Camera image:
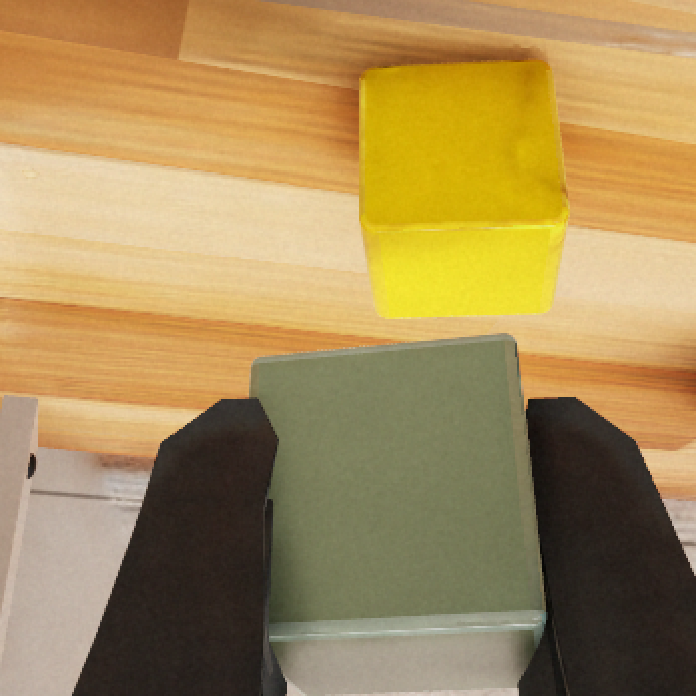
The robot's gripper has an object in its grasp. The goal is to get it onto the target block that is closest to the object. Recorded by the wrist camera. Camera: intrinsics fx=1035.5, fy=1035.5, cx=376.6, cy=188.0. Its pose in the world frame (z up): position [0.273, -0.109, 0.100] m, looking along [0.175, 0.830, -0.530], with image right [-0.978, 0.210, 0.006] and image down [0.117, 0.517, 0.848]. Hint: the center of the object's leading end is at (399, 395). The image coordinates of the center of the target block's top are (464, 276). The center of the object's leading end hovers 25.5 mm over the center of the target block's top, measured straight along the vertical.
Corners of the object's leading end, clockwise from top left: (248, 349), (516, 327), (527, 434), (304, 450)
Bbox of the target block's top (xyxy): [362, 223, 568, 322]
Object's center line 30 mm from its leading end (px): (405, 664)
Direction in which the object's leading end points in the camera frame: [-0.01, -0.81, 0.59]
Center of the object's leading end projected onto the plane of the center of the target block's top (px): (395, 213)
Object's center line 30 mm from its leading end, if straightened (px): (404, 668)
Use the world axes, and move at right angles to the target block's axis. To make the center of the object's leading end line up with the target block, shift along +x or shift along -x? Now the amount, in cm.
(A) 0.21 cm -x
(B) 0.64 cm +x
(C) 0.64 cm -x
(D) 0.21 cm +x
C
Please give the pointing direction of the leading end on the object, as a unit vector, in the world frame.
[0.02, 0.07, -1.00]
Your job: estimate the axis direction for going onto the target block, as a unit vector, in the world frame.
[0.00, 0.00, -1.00]
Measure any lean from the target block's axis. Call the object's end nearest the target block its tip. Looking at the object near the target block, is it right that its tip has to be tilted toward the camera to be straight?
Yes
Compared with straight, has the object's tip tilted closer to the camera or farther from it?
Farther from the camera.
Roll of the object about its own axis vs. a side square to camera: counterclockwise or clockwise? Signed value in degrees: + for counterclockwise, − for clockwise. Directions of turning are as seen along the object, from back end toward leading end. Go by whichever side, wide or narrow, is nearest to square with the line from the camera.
7
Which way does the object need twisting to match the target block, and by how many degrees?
Clockwise, 5°
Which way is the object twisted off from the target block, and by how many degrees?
Counterclockwise, 5°
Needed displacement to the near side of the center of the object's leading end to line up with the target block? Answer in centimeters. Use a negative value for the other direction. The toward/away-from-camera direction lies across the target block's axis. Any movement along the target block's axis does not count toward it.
-1.93
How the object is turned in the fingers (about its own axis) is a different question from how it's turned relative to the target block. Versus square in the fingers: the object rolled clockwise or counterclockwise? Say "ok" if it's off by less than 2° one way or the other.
Counterclockwise
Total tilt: 4°
